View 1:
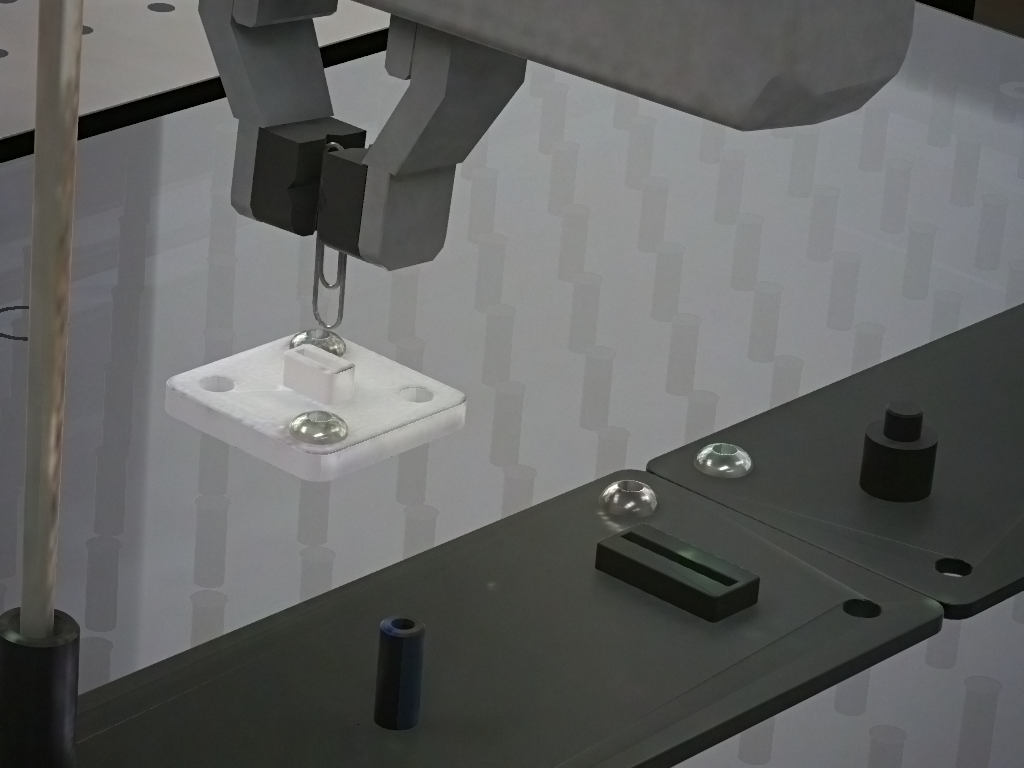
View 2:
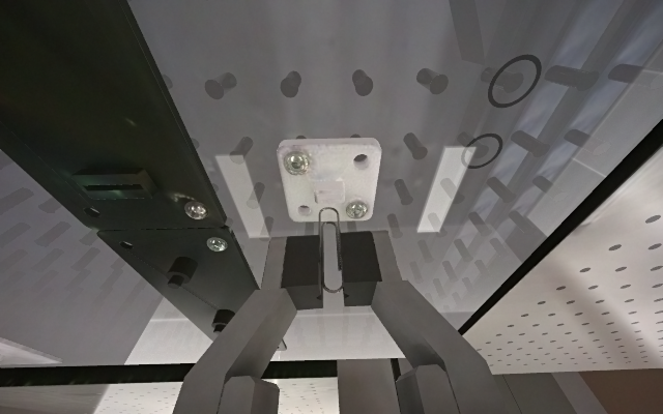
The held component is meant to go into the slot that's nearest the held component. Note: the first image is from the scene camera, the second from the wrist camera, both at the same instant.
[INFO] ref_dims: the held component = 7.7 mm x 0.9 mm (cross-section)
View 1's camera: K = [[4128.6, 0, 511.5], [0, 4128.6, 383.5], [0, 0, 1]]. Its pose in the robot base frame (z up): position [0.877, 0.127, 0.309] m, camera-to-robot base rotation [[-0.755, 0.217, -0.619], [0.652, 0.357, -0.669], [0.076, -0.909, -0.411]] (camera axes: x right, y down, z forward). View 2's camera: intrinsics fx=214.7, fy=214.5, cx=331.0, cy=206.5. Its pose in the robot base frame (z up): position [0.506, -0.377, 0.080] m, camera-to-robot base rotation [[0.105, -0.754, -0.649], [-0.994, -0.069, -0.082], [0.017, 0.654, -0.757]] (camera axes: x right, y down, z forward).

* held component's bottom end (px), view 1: (326, 329)
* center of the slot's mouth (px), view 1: (319, 358)
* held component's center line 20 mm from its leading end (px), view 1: (333, 223)
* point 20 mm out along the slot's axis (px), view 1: (325, 254)
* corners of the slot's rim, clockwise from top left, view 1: (295, 351), (304, 348), (343, 365), (334, 369)
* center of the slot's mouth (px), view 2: (329, 197)
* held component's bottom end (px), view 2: (328, 207)
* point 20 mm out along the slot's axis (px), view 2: (330, 233)
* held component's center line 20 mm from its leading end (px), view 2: (330, 249)
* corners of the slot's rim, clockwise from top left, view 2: (317, 195), (341, 194), (341, 198), (318, 199)
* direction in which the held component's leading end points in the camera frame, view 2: [-0.04, -0.67, 0.74]
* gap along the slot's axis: 5.6 mm
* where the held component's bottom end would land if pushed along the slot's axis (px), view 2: (328, 198)
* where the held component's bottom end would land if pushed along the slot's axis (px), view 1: (324, 358)
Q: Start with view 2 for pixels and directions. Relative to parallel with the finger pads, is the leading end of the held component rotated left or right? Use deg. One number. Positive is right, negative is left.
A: 0
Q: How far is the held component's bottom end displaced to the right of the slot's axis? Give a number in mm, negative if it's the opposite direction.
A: -0.5
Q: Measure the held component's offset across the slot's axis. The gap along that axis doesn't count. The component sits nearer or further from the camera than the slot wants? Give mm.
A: Further, 0.8 mm.
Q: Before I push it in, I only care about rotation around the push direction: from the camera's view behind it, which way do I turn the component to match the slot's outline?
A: Counterclockwise
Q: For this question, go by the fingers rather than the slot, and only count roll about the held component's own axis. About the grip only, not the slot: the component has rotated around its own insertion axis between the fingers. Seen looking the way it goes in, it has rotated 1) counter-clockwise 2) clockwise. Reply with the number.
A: 2
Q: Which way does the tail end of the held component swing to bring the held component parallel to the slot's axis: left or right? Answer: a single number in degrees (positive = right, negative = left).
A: -1
